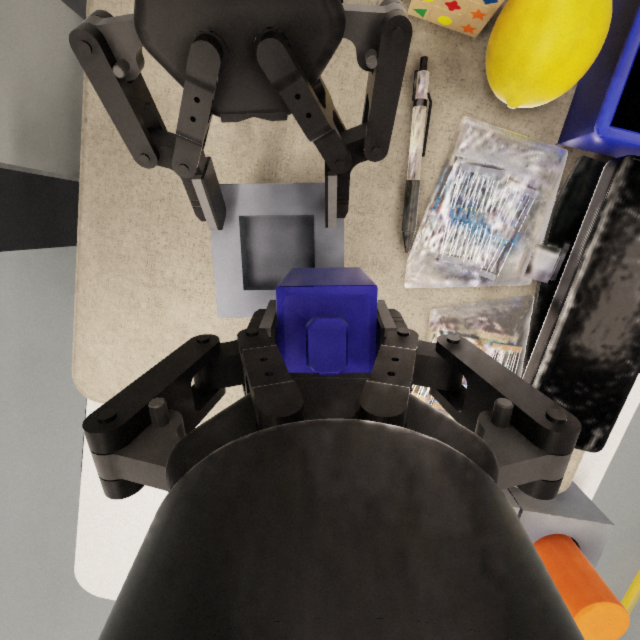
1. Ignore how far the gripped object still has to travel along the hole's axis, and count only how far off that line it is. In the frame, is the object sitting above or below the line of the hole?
Below

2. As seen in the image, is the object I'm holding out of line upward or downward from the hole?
downward

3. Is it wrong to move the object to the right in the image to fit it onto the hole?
Yes

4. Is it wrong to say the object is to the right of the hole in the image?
No
